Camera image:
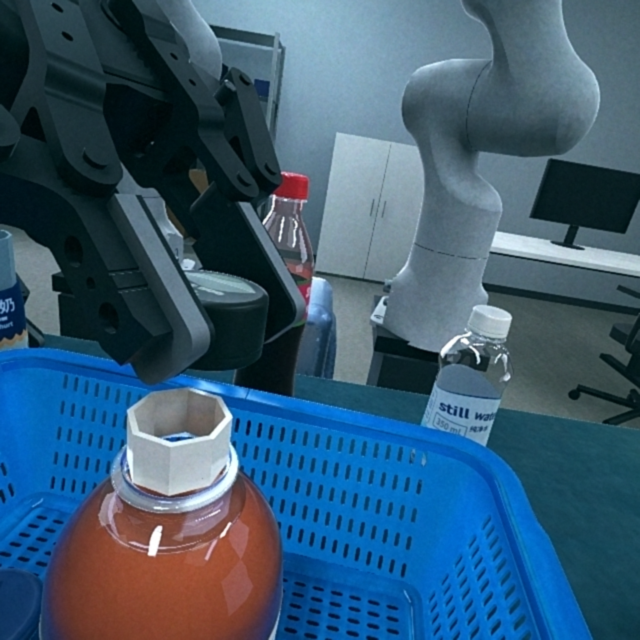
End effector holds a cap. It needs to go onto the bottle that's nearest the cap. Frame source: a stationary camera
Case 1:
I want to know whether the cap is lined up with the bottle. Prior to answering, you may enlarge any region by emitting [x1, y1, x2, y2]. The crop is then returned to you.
[70, 270, 320, 520]
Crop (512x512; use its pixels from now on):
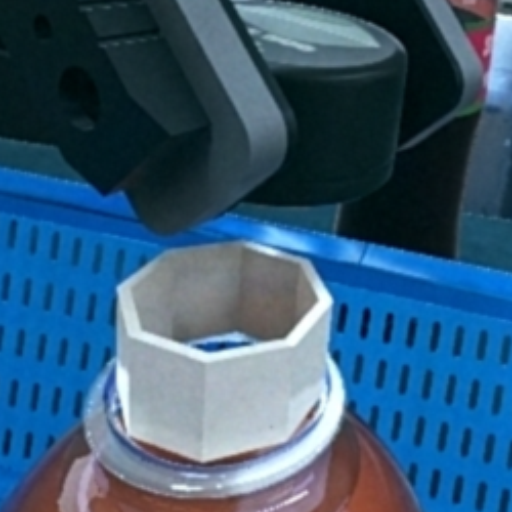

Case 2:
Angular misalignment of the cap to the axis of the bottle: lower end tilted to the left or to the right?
Left

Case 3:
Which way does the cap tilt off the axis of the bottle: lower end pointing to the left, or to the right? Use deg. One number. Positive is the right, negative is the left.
-3

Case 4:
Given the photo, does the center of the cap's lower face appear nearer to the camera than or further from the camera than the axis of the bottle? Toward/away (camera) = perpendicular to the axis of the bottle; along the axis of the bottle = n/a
Further

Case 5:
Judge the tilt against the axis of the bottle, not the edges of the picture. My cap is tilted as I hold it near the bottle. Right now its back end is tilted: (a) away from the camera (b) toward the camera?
a

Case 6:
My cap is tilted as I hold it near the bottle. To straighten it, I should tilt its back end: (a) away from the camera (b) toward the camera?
b

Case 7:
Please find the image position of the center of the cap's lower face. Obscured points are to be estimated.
(274, 154)

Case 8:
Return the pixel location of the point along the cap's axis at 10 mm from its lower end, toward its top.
(284, 83)

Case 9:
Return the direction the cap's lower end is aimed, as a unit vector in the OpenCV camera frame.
[-0.20, 0.93, 0.31]

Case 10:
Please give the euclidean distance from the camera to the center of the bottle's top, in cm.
11.6 cm

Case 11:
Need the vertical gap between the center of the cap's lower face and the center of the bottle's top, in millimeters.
12.9

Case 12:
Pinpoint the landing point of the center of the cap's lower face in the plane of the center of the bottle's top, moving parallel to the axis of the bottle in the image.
(268, 240)
